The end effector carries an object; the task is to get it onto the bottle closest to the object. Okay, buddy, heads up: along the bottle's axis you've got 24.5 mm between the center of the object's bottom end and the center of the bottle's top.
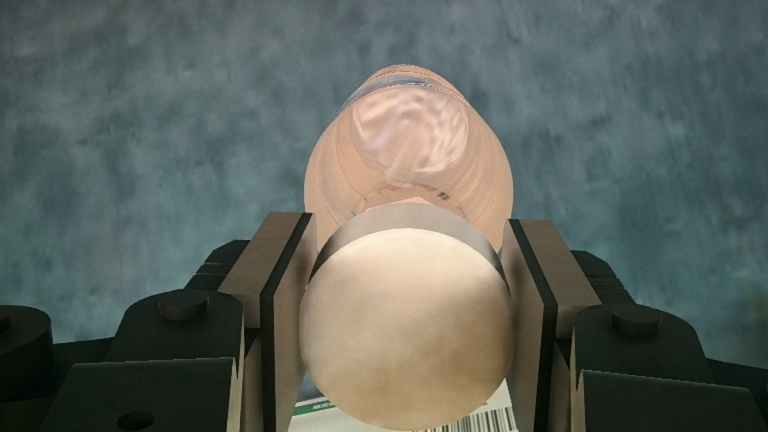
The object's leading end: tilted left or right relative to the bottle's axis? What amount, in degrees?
0 degrees

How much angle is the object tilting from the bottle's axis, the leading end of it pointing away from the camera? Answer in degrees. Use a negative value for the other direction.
-3

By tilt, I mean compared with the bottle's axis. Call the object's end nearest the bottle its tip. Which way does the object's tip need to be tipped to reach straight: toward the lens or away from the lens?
Away from the lens, by 3°.

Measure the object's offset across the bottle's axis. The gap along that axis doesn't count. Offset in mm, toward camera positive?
2 mm

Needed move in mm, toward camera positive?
-2 mm
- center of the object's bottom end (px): [407, 297]
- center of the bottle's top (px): [408, 262]
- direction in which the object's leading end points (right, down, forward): [0.03, -0.28, 0.96]
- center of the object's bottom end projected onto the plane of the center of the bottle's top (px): [407, 254]
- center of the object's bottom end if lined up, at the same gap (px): [407, 308]
